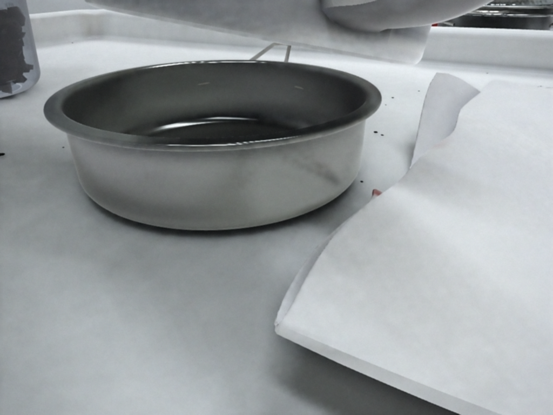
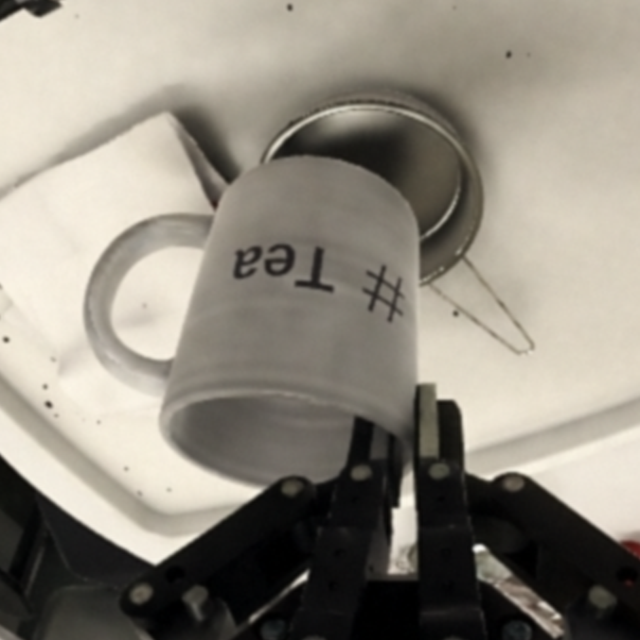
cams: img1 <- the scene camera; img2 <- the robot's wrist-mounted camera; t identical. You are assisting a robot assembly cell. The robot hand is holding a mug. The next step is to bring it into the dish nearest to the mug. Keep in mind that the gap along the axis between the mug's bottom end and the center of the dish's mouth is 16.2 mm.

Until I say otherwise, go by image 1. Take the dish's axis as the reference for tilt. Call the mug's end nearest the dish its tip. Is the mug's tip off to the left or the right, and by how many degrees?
The left, 10.4°

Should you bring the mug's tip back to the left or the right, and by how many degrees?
The right, 10.4°

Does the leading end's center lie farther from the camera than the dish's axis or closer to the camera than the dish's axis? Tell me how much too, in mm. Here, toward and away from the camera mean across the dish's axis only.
16.2 mm closer

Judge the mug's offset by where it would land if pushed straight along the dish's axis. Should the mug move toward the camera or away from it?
away

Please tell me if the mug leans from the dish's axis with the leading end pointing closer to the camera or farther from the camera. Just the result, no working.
Closer
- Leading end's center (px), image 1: (257, 36)
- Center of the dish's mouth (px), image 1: (220, 86)
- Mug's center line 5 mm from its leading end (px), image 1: (260, 15)
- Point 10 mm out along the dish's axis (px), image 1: (217, 52)
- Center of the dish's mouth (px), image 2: (367, 208)
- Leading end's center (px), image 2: (316, 232)
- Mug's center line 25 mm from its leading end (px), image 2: (309, 280)
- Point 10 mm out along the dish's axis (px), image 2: (366, 222)
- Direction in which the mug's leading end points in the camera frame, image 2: [0.01, -0.69, 0.72]
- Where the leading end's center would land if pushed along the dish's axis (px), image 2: (321, 210)
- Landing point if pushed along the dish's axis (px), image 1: (259, 99)
